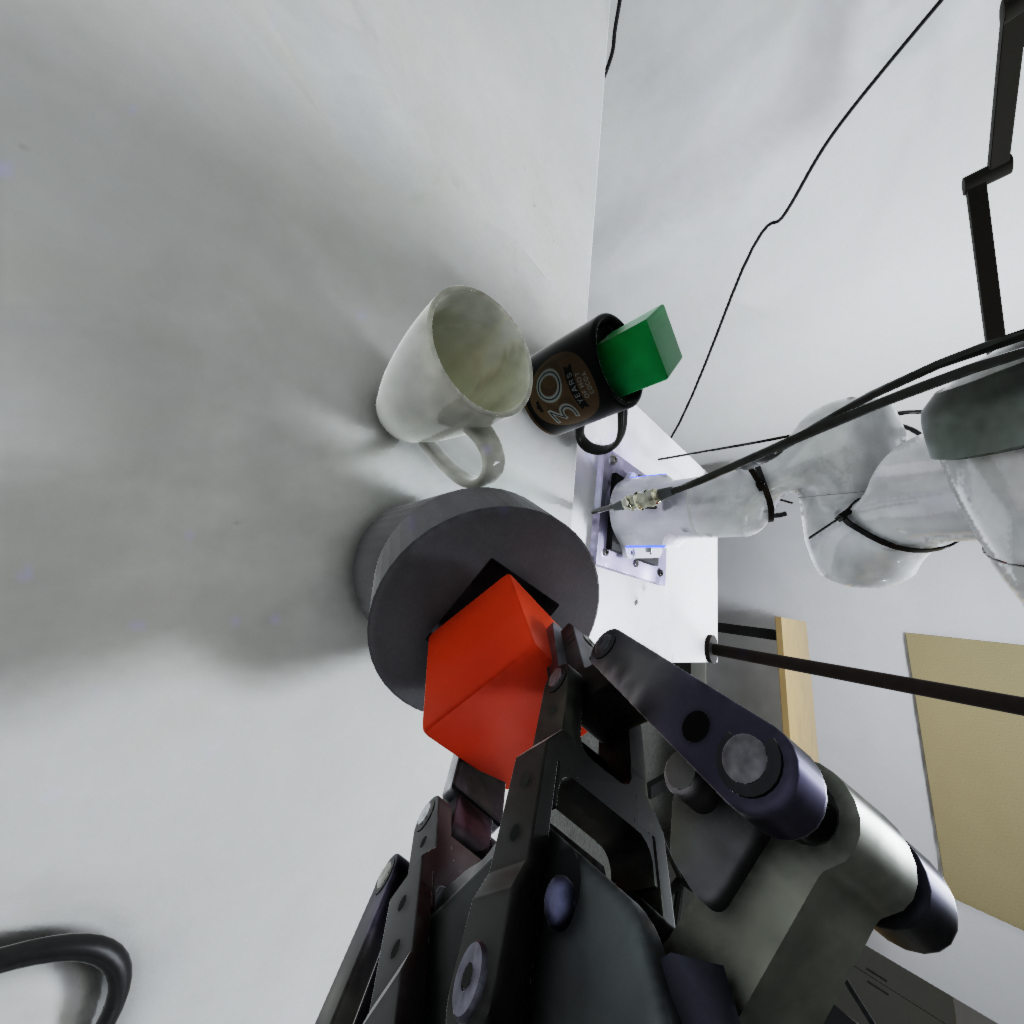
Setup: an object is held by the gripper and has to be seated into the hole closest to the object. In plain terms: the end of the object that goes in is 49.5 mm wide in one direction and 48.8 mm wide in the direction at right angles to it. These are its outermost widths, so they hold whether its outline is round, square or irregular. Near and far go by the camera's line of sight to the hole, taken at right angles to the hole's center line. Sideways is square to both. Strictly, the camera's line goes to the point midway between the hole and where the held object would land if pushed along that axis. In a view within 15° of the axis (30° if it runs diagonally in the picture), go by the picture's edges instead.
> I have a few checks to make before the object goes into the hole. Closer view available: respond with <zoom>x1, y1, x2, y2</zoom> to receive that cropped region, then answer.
<zoom>340, 520, 600, 780</zoom>
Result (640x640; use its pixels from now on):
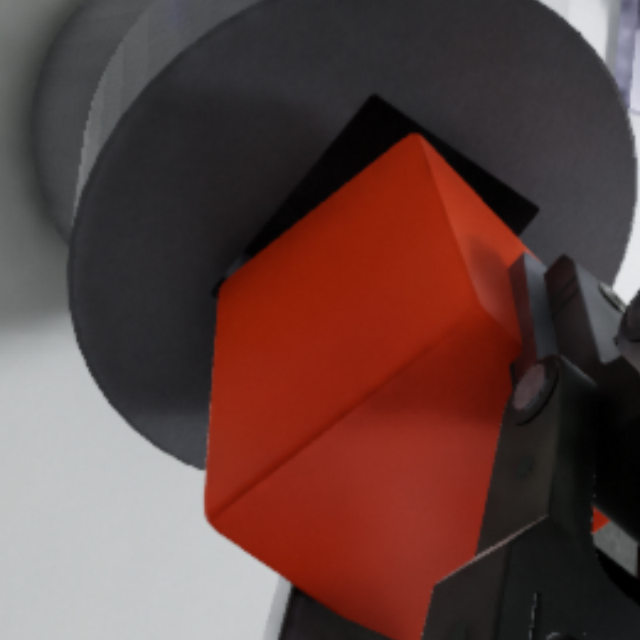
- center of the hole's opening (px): (384, 249)
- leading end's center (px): (393, 279)
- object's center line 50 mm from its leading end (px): (442, 502)
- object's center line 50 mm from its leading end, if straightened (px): (487, 485)
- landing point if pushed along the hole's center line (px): (383, 258)
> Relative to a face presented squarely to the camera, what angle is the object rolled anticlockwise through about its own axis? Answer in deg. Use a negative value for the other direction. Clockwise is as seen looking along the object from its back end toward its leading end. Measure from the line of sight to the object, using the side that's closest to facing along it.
28.3
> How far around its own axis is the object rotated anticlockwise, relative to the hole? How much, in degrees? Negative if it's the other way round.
-10.0
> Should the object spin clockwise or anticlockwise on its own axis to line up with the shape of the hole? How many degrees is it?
anticlockwise, 10.0°
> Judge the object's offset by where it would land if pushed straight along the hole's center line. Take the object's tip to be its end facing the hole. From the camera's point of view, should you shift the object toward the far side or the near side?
The near side
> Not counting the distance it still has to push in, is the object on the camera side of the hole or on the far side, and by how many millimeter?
On the far side, 2.0 mm.
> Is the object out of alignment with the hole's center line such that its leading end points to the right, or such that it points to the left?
right
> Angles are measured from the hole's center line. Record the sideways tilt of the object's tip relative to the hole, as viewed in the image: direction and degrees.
Right, 8.0°
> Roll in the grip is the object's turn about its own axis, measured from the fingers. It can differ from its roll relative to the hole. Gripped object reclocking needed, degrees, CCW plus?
+10.7°
